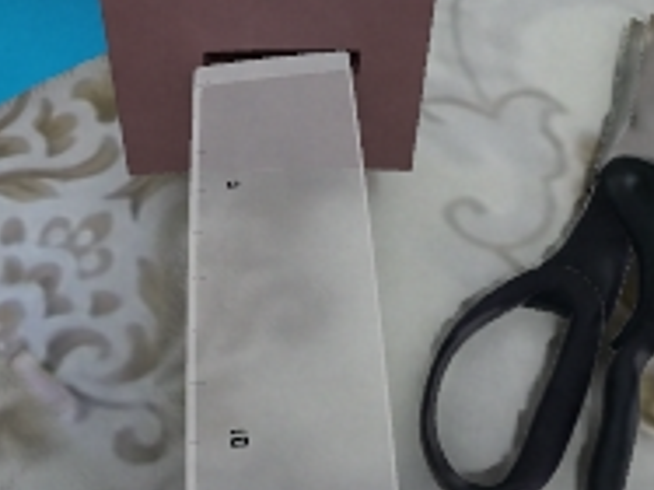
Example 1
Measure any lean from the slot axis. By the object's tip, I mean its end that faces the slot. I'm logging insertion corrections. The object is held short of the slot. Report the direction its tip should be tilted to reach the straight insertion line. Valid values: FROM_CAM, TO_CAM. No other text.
FROM_CAM
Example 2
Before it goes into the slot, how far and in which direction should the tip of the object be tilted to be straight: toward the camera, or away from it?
8° away from the camera
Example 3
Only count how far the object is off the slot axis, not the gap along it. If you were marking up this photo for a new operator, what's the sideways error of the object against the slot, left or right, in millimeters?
Left, 1.9 mm
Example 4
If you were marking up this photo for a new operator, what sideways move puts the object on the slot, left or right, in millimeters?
Right, 1.9 mm
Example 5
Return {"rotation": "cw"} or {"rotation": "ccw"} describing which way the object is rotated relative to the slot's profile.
{"rotation": "ccw"}
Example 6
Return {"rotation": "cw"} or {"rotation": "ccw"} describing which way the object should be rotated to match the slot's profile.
{"rotation": "cw"}
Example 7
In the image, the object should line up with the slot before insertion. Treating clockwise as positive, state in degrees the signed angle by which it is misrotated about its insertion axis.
-7°
